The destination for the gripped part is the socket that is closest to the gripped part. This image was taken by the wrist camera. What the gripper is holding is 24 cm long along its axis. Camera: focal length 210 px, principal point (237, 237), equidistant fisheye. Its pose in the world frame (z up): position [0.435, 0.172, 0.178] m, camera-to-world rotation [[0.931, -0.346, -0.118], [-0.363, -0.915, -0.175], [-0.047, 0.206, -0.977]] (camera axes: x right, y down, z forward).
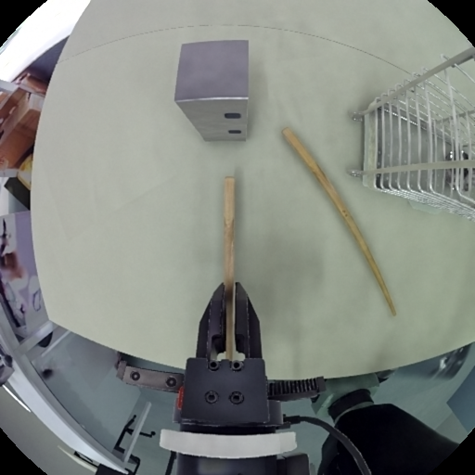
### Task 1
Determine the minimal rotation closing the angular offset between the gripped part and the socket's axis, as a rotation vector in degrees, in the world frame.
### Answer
[1, 0, 0]
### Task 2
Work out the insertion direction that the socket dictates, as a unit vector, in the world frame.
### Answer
[0.38, 0.92, 0.00]
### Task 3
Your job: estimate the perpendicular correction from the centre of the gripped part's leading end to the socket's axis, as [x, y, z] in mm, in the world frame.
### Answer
[2.9, -1.2, 1.4]
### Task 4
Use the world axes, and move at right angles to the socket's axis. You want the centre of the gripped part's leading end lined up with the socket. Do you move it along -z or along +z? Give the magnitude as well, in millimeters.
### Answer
Hard to tell from this view: somewhere between 7 mm -z and 4 mm +z. I'd look again from closer, or from another side.
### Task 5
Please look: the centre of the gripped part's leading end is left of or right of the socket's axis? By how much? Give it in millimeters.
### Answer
left, 3 mm
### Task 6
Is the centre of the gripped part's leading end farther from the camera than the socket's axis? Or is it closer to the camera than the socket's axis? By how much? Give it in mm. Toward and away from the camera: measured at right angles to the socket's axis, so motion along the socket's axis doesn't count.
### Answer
Unclear from this view: somewhere between 5 mm closer and 7 mm farther. A closer look or another angle would help.
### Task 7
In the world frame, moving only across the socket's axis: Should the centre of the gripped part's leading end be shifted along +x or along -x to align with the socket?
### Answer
+x
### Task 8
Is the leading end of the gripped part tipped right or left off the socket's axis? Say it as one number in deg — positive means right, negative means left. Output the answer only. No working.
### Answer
0
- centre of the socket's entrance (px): (234, 131)
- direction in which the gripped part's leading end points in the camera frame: [0.01, -0.98, -0.19]
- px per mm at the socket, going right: 1.4
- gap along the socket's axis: 33 mm
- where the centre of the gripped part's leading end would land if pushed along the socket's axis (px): (230, 132)
